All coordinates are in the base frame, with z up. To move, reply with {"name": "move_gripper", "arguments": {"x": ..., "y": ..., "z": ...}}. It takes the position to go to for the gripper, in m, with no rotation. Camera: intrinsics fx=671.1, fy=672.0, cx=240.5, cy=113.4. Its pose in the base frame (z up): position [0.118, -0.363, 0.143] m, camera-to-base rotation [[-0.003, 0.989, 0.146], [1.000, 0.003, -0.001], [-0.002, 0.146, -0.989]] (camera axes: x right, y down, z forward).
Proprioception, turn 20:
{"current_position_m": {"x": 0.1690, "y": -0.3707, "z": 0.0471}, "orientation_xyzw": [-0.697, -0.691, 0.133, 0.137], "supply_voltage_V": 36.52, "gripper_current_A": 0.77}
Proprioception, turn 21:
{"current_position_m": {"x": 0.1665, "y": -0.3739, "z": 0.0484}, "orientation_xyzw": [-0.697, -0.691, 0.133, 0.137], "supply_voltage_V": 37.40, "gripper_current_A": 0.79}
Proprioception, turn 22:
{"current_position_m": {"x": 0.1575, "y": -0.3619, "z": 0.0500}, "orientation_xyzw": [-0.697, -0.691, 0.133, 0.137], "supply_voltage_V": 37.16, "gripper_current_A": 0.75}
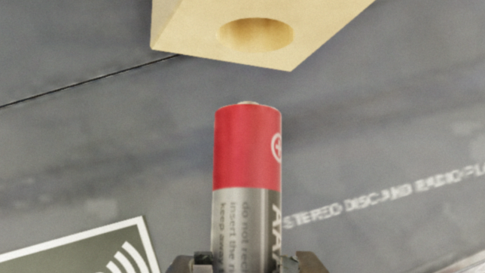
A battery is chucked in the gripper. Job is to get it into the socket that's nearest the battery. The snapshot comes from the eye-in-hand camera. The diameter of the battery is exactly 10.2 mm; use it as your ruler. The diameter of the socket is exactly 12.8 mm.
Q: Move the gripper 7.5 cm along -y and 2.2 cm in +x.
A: {"name": "move_gripper", "arguments": {"x": 0.1795, "y": -0.4369, "z": 0.0500}}
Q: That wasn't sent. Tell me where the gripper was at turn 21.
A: {"x": 0.1665, "y": -0.3739, "z": 0.0484}
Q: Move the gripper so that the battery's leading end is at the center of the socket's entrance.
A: {"name": "move_gripper", "arguments": {"x": 0.1473, "y": -0.3607, "z": 0.0440}}
